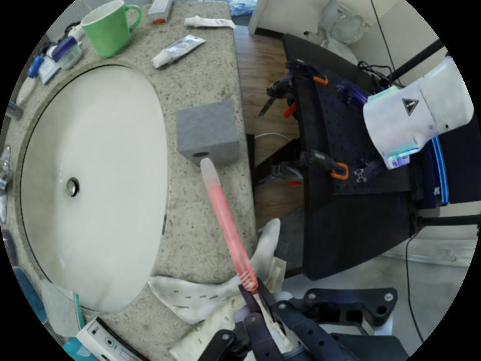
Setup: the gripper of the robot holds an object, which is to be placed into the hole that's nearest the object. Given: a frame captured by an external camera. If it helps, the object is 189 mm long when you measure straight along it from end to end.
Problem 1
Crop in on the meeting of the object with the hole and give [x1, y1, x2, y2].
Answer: [160, 120, 260, 220]
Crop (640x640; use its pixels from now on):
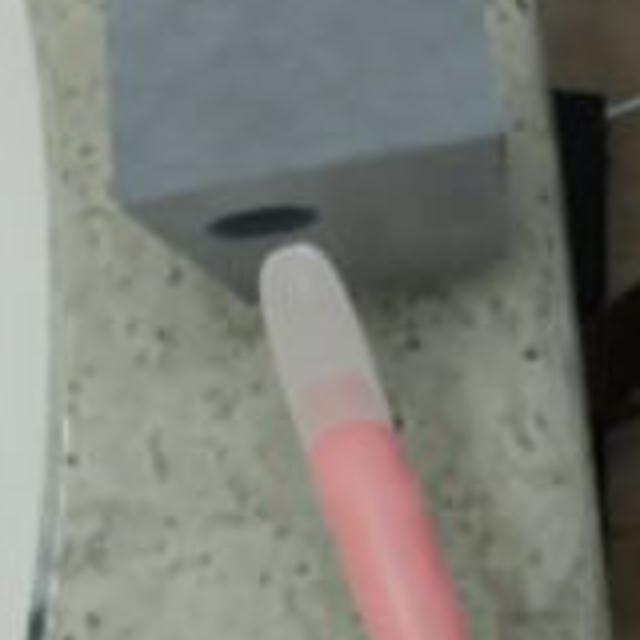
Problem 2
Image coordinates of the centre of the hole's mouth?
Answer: [262, 223]
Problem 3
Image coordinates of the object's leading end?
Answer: [288, 252]
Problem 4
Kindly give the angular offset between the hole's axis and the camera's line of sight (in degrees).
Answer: 73
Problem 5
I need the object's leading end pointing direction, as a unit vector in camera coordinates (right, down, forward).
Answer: [-0.35, -0.90, 0.27]
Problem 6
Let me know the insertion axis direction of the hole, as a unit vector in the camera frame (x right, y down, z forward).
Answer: [-0.17, -0.98, 0.10]
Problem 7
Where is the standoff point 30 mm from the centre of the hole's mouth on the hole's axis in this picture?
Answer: [293, 445]
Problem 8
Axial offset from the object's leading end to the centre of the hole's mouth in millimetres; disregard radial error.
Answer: 4.2 mm
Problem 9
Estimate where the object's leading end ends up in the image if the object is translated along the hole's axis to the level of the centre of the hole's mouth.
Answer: [284, 222]
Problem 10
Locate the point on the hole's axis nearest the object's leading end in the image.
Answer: [266, 252]
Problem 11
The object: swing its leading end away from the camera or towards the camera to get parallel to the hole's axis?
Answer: Towards
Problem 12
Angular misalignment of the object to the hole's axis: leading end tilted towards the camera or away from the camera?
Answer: Away
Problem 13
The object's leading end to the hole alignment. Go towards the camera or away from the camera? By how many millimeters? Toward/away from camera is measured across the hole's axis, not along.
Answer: 1.2 mm towards
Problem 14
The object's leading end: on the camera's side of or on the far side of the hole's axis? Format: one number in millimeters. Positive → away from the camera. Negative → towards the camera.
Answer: 1.2
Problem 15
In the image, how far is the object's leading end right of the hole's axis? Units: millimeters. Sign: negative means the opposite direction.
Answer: 2.9
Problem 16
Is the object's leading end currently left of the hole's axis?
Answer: No
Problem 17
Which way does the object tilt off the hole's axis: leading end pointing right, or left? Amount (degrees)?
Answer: 9 deg left
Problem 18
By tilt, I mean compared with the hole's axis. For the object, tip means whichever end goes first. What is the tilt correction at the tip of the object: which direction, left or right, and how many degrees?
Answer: Right, 9°
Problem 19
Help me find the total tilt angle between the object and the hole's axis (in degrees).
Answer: 15
